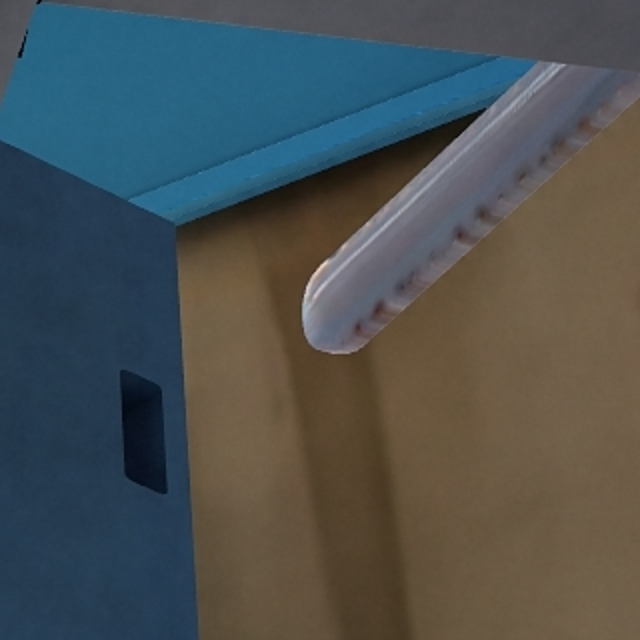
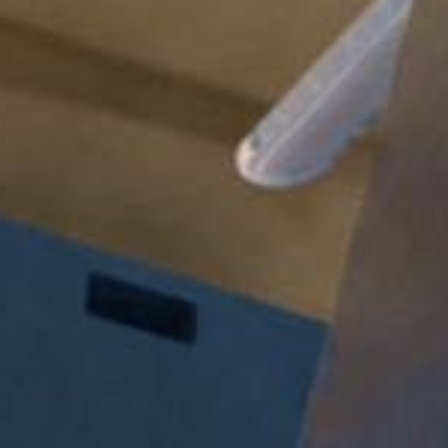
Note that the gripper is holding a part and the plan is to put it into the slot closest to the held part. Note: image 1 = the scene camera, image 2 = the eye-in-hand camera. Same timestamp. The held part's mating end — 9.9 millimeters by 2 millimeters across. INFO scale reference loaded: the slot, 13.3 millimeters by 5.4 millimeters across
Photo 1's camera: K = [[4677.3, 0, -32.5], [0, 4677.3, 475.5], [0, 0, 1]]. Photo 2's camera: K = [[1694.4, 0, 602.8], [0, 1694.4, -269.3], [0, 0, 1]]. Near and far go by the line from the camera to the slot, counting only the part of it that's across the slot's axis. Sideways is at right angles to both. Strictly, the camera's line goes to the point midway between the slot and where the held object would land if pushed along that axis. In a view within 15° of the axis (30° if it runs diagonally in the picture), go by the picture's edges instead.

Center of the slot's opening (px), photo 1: (143, 431)
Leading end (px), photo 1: (309, 331)
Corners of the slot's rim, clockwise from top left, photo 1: (119, 366), (161, 385), (167, 496), (124, 478)
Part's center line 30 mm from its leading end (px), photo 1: (504, 152)
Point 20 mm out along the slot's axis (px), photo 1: (278, 335)
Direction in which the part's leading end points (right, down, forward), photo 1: [-0.54, 0.52, 0.66]
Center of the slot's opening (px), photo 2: (142, 308)
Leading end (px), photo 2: (261, 178)
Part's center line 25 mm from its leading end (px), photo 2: (389, 46)
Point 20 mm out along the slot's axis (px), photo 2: (241, 203)
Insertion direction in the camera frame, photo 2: [-0.62, 0.68, 0.39]
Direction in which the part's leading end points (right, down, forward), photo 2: [-0.60, 0.64, 0.48]
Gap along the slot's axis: 22.9 mm
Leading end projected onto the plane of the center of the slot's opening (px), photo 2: (148, 298)
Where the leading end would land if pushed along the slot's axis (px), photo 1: (155, 441)
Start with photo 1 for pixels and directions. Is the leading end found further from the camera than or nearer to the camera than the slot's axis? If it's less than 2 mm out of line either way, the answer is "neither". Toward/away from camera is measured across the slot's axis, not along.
neither
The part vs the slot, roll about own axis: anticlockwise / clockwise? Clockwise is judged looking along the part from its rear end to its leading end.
Anticlockwise
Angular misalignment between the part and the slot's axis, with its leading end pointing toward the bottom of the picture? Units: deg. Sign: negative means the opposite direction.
6
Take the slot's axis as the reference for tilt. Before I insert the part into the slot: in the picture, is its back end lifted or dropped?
Lifted
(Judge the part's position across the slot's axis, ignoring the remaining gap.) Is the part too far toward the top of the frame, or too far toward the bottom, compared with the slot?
Too far toward the bottom
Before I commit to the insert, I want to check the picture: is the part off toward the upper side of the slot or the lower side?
It's off toward the lower side in the picture.
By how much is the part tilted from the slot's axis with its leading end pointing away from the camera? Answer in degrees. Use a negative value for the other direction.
2
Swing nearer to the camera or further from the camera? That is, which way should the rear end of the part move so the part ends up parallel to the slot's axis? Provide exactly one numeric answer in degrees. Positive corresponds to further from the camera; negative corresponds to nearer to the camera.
2
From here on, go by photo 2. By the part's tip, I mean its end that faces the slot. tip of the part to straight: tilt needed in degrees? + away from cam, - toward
-6°
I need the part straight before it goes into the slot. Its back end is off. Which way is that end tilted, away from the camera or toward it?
Toward the camera.
